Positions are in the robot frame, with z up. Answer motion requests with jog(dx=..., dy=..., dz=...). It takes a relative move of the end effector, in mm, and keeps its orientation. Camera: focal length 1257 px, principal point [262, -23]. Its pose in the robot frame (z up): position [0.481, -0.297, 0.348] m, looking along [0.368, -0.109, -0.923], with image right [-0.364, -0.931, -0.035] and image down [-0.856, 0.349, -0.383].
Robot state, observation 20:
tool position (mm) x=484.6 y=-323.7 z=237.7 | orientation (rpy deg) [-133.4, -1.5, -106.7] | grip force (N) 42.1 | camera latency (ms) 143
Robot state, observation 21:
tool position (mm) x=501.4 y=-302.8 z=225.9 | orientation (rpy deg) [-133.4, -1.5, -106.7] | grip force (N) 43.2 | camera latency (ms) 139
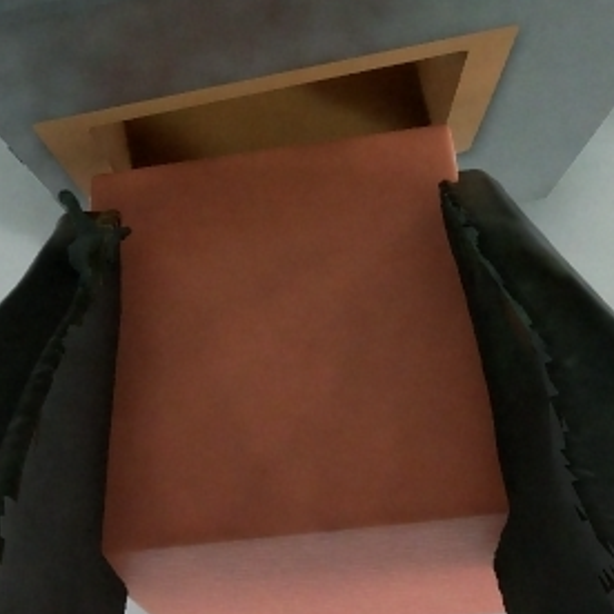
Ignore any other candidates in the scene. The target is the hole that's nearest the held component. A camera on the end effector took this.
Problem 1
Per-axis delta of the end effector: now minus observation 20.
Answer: x=16.8 y=20.9 z=-11.8

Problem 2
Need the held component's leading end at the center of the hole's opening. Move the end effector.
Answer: jog(dx=9.0, dy=-1.9, dz=2.6)
